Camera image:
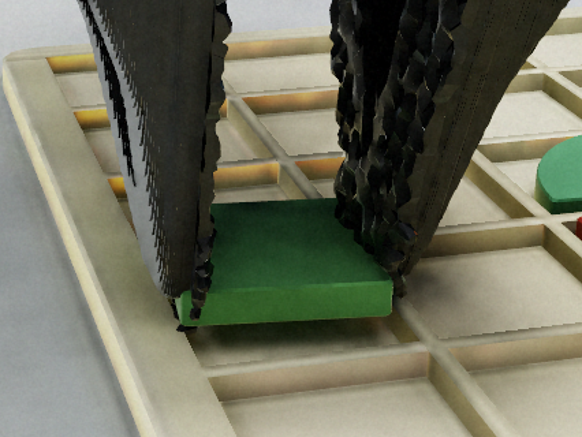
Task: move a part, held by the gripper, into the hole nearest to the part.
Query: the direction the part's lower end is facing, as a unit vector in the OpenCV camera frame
[0.02, 0.93, 0.37]
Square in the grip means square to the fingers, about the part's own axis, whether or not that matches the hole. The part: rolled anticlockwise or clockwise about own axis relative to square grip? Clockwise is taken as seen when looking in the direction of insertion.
Clockwise
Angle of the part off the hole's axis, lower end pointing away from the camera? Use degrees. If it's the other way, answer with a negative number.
0
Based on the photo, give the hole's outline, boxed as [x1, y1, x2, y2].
[147, 244, 423, 367]
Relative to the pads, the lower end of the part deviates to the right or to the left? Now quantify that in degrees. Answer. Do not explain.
0 deg
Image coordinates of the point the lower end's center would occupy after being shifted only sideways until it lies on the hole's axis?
(278, 291)
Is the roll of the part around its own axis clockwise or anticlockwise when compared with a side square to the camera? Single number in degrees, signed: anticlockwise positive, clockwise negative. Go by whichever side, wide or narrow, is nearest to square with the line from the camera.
11
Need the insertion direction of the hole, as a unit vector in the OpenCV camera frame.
[0.01, 0.93, 0.38]
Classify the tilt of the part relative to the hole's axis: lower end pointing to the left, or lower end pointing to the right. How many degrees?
Right, 1 deg
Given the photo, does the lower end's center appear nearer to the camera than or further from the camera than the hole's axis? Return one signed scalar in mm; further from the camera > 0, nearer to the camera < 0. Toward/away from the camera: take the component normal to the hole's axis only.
4
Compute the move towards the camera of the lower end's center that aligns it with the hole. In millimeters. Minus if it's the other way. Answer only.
4
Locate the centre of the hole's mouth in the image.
(278, 300)
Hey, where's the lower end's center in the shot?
(268, 274)
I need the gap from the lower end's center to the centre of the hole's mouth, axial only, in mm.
1 mm
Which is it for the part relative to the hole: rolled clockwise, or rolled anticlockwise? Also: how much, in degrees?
Clockwise, 7 deg
